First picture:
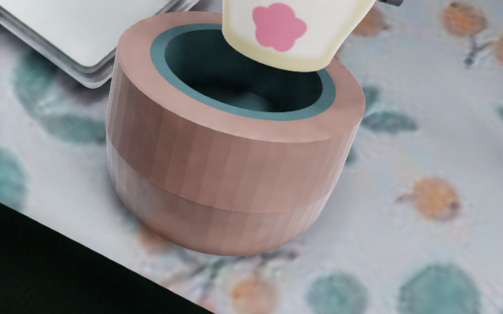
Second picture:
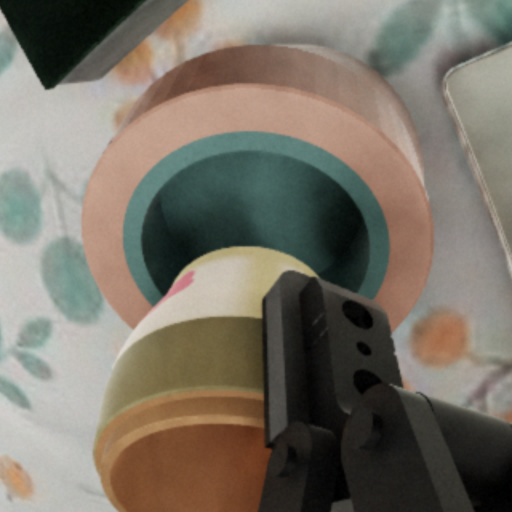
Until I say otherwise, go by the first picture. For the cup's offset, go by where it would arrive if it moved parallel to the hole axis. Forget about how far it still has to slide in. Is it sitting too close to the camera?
No

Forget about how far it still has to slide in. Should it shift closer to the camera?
Yes

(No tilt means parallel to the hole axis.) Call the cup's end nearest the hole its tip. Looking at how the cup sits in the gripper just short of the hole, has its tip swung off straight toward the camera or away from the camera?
Its tip has swung 3° toward the camera.

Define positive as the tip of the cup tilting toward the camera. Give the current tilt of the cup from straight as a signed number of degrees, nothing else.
3

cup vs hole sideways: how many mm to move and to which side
8.7 mm, left

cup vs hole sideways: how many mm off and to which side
8.7 mm, right
